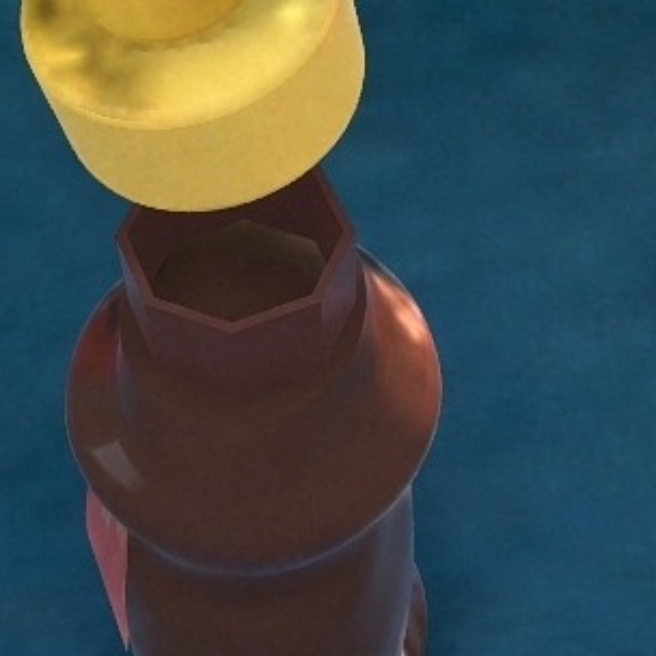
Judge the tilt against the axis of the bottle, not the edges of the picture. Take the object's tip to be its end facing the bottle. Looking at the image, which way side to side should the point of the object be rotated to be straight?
Left

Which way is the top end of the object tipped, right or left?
It's tipped left.

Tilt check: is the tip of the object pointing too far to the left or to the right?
right

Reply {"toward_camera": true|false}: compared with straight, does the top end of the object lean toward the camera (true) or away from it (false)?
{"toward_camera": true}

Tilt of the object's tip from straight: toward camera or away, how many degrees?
Away, 2°

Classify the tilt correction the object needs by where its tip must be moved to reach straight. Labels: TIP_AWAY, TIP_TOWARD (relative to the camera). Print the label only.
TIP_TOWARD

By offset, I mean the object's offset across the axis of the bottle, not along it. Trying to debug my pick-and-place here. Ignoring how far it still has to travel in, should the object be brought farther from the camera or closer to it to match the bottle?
Closer

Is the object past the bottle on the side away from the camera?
Yes

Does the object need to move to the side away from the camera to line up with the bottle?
No
